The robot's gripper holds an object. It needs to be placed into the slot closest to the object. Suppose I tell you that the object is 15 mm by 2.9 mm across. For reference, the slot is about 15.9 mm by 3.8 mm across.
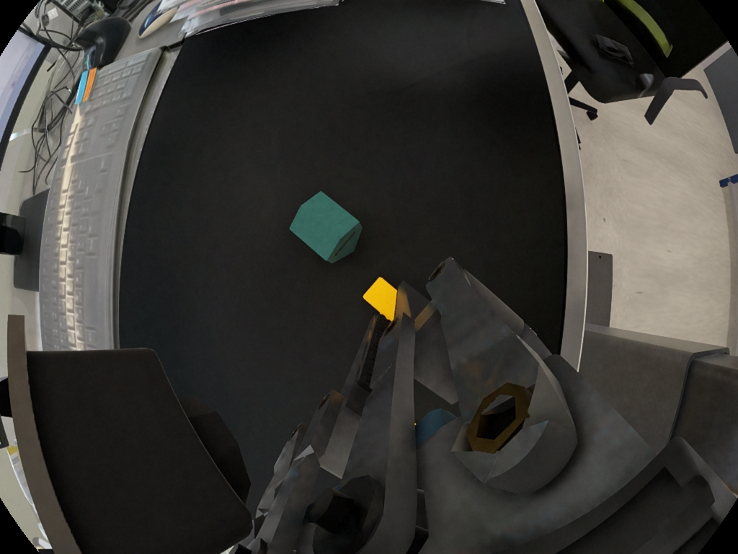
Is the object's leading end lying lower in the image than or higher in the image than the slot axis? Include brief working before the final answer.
Leading end at (371, 286), slot at (345, 243)
Gap along the axis ≈ 26.3 mm
Pushed straight in, it lands at (335, 256)
Its miss has a component of 16.1 px down in the image
Scale that way ≈ 1.79 px/mm
Offset = 16.1 / 1.79 = 9.0 mm
So: Lower
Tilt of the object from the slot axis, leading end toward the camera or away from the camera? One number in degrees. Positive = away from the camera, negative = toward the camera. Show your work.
If it were straight, the object would be seen about 86° from end-on
It's seen about 83° from end-on
Its back end leans 86 - 83 = 3° toward the camera, so its leading end points away from the camera
So: 3
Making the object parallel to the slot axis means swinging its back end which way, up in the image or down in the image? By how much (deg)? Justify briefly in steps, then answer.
Leading end at (371, 286)
10 mm back along its center line: (385, 298)
If it were straight, that would be at (385, 298)
The difference has a component of 0.0 px up in the image
At about 1.81 px/mm, that's 0.0 / 1.81 = 0.0 mm
Its back end leans asin(0.0 / 10) = 0° that way
So: 0°
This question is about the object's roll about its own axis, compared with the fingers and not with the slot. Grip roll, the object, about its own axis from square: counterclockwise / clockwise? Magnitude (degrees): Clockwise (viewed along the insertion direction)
20° clockwise
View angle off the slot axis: 77°
